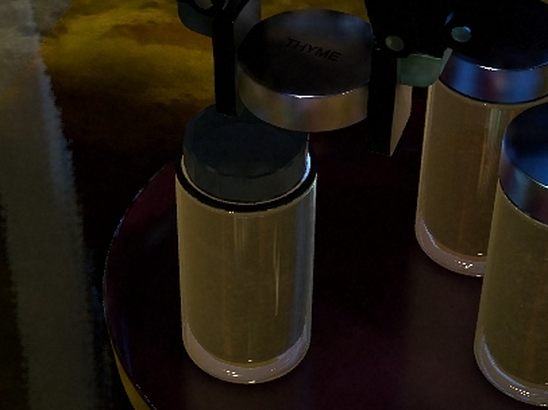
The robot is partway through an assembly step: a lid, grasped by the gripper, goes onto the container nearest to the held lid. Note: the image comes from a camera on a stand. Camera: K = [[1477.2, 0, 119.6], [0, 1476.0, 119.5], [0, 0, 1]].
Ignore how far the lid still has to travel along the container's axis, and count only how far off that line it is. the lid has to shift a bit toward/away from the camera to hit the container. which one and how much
toward, 6 mm

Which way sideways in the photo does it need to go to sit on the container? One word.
left

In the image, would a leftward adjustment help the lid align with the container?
Yes

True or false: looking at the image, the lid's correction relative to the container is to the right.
False
